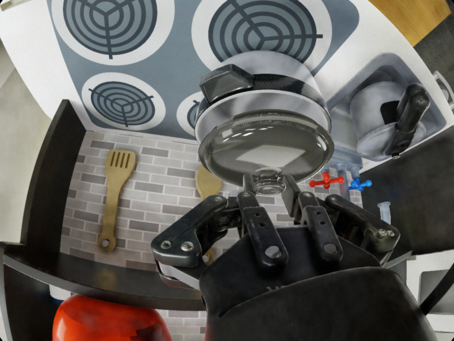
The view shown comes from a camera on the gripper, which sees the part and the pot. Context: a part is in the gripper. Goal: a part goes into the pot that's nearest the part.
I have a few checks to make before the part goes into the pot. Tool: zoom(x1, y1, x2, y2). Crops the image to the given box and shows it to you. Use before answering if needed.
zoom(150, 0, 410, 260)
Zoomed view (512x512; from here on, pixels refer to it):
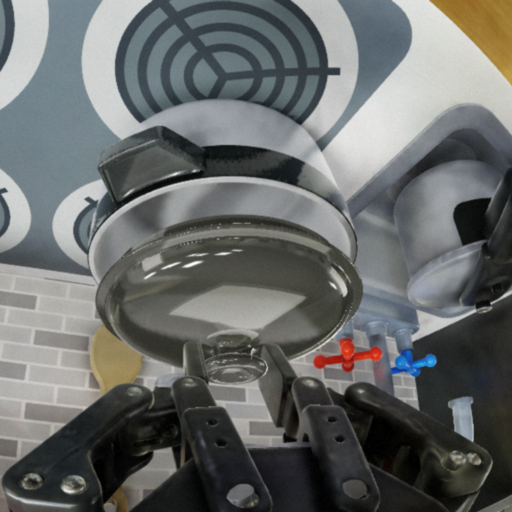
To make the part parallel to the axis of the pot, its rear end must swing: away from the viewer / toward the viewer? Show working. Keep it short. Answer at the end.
If it were straight, the part would be seen about 63° from end-on
It's seen about 59° from end-on
Its rear end leans 63 - 59 = 4° toward the viewer, so its leading end points away from the viewer
=> away
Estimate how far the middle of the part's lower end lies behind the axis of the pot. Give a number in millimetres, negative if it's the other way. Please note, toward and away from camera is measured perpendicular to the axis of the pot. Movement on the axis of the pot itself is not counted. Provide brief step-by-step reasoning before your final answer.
Leading end at (229, 296), pot at (223, 272)
Gap along the axis ≈ 8.1 mm
Pushed straight in, it lands at (228, 281)
Its miss has a component of 8.9 px away from the viewer
Scale that way ≈ 1.06 px/mm
Offset = 8.9 / 1.06 = 8.4 mm
=> 8.4
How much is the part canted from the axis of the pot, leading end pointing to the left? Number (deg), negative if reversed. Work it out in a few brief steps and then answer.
Leading end at (229, 296)
30 mm back along its center line: (232, 355)
If it were straight, that would be at (232, 357)
The difference has a component of 0.6 px to the right
At about 2.27 px/mm, that's 0.6 / 2.27 = 0.3 mm
Its rear end leans asin(0.3 / 30) = 1° that way, so its leading end points to the left
=> 1
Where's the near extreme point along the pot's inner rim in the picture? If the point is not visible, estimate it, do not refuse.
(215, 183)
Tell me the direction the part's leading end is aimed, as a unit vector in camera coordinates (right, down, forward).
[0.04, -0.90, 0.43]
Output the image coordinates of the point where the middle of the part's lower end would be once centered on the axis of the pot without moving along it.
(224, 288)
